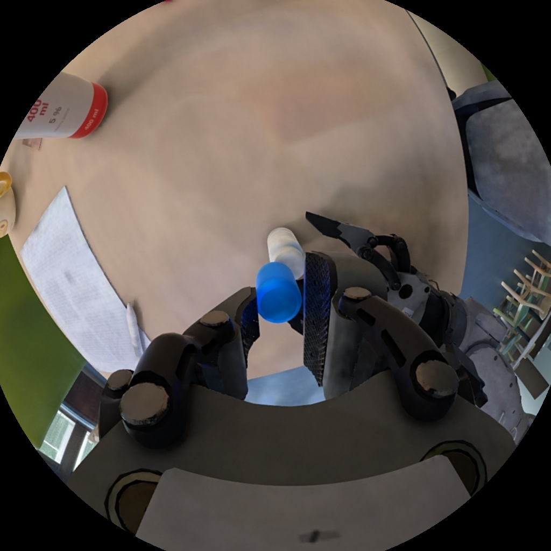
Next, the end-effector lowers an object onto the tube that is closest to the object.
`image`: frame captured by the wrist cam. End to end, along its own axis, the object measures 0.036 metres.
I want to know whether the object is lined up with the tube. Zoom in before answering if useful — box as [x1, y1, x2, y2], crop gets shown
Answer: [220, 250, 330, 360]
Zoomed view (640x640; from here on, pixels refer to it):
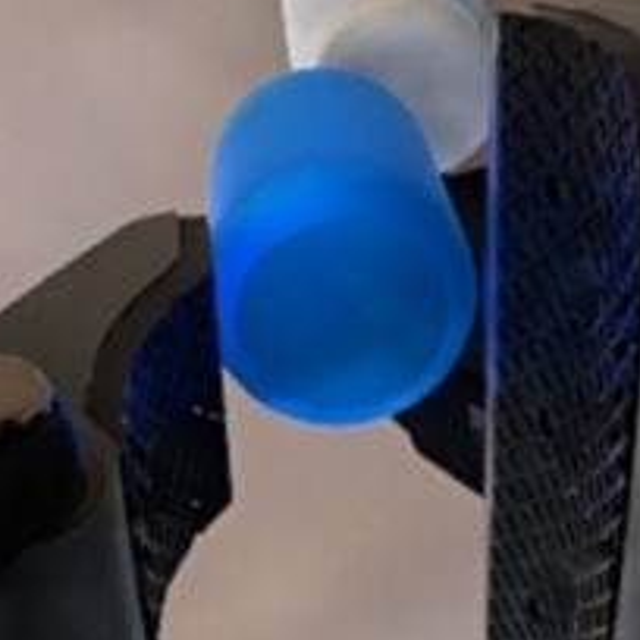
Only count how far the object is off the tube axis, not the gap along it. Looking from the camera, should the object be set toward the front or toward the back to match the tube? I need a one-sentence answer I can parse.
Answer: It should be set toward the front.
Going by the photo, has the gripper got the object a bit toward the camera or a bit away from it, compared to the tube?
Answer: A bit away from the camera, 4 mm.
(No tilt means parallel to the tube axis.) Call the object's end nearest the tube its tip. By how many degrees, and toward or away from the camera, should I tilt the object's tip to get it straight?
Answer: 8 degrees, toward the camera.
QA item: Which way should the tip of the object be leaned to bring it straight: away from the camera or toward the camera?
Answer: The tip should be leaned 8° toward the camera.
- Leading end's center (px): [320, 172]
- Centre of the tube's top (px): [410, 101]
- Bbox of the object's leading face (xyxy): [210, 66, 428, 272]
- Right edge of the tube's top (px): [502, 79]
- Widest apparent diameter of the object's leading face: 220 px
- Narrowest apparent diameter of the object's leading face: 205 px
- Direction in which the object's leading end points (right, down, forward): [-0.05, -0.32, 0.95]
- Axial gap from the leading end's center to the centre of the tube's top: 5 mm
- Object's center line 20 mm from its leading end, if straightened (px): [335, 269]
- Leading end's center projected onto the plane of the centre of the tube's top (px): [316, 152]
